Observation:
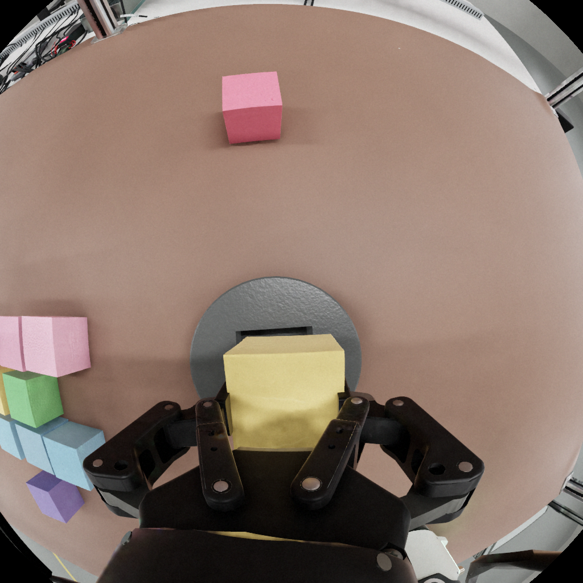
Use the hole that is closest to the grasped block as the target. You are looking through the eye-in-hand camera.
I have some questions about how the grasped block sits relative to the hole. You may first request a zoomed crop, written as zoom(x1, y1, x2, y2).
zoom(180, 290, 350, 460)
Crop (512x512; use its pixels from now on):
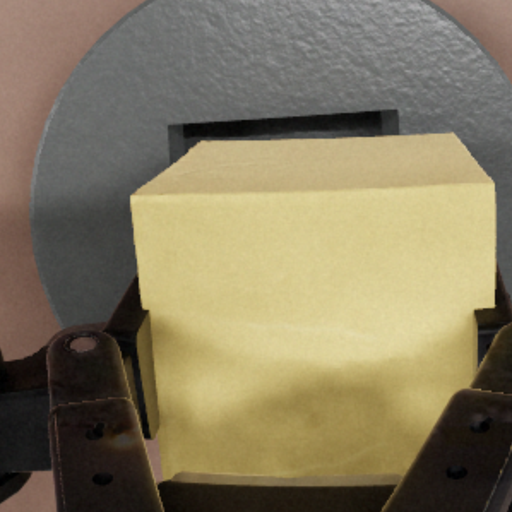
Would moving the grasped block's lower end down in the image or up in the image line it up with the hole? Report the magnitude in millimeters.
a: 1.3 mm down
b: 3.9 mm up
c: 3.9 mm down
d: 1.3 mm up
d
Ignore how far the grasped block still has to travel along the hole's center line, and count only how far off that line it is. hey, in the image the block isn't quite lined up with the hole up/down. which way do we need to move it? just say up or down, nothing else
up
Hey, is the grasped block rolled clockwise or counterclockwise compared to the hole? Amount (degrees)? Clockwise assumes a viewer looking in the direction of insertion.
clockwise, 1 degree
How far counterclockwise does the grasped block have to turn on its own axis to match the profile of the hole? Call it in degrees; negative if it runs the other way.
+1
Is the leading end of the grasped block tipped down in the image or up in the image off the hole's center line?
up
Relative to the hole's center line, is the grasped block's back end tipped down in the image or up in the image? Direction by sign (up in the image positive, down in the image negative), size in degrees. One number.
-3
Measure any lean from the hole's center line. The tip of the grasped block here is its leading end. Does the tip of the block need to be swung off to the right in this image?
No.
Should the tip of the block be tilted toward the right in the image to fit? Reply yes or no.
no
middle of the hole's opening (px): x=290, y=227
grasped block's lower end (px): x=331, y=256
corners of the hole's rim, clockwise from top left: x=166, y=123, x=398, y=108, x=409, y=321, x=186, y=337
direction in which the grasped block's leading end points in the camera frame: [0.04, 0.01, 1.00]
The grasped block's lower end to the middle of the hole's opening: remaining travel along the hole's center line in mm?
Can't tell exactly from nearly end-on: roughly 23 to 46 mm. A look from the side would settle it.
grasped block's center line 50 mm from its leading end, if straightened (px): x=351, y=325
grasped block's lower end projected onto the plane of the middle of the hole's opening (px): x=324, y=232
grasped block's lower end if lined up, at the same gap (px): x=292, y=251
